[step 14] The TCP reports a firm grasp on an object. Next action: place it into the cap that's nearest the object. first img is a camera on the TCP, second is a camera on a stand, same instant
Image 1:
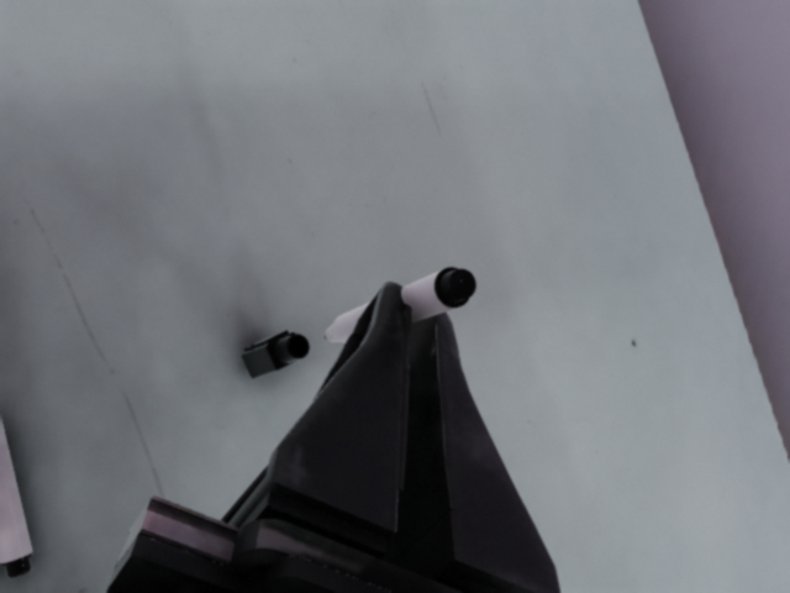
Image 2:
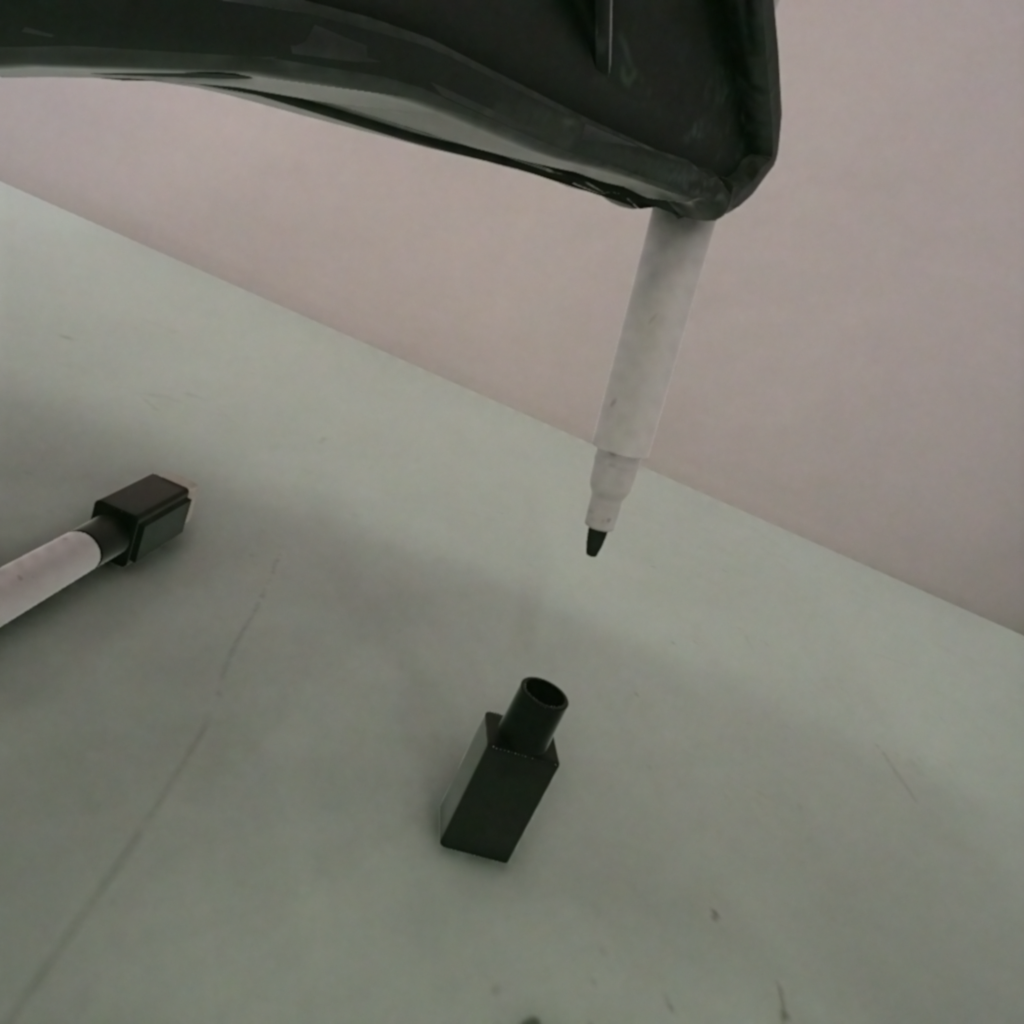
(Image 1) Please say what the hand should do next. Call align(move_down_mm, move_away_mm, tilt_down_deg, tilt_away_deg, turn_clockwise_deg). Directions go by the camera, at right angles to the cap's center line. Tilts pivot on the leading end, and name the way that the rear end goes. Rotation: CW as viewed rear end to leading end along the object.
align(-0.3, 3.6, 0, 11, 0)
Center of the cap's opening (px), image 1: x=298, y=346
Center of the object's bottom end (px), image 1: x=326, y=336
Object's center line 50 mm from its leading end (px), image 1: x=389, y=312
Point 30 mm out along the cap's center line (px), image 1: x=340, y=330
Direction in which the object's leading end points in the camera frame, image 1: [-0.42, 0.18, 0.89]
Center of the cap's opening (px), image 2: x=545, y=692
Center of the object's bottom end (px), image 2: x=591, y=555
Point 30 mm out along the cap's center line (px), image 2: x=620, y=544
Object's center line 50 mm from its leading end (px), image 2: x=677, y=237
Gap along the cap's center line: 26.5 mm
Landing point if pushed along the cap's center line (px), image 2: x=526, y=686
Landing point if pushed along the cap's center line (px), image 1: x=290, y=350
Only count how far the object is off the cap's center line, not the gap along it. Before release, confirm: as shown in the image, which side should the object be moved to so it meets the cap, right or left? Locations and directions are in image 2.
Right
